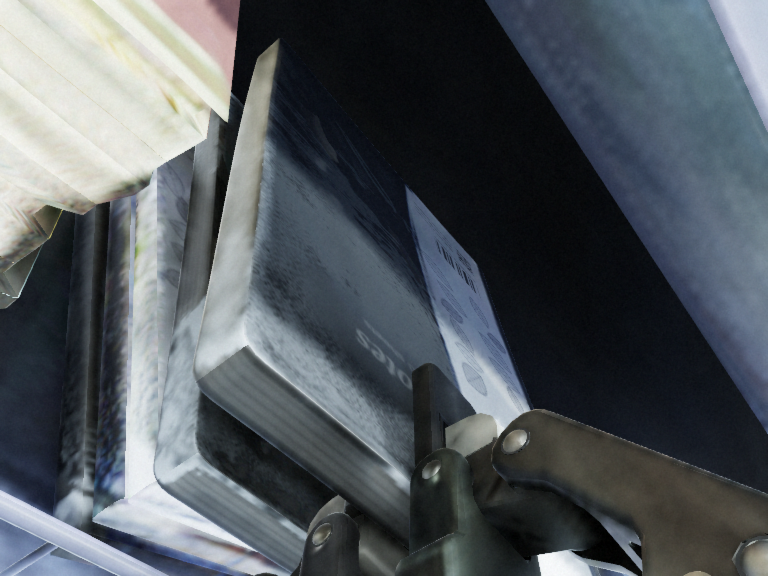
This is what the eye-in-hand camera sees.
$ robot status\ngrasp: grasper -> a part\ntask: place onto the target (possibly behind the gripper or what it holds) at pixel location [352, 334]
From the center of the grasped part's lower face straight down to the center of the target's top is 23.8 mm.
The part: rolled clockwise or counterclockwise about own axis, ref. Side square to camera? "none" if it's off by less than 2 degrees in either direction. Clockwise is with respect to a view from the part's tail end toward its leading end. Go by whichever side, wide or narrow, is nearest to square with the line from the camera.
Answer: Counterclockwise
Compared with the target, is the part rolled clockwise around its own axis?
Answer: Yes
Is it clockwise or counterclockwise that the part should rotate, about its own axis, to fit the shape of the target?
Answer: Counterclockwise
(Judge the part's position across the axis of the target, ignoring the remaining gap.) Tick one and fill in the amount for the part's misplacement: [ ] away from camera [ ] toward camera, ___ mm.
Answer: Toward camera, 24 mm
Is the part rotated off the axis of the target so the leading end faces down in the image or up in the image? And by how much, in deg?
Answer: Down, 0.4 degrees
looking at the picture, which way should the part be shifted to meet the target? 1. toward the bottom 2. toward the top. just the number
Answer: 2
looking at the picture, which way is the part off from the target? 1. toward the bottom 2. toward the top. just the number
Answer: 1
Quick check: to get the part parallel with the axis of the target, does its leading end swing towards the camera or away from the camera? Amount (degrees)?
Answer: Towards, 0.2 degrees
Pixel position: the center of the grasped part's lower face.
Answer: [389, 311]
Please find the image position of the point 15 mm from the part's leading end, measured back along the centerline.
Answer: [425, 286]
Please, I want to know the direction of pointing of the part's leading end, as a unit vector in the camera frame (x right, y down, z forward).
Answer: [-0.79, 0.56, 0.27]
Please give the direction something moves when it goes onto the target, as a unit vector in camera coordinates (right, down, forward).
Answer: [-0.79, 0.55, 0.27]
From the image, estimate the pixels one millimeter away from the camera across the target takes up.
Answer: 0.9
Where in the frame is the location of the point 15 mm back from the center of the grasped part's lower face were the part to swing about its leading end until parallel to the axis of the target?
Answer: [425, 286]
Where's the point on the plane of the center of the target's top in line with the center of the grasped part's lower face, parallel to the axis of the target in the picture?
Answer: [334, 349]
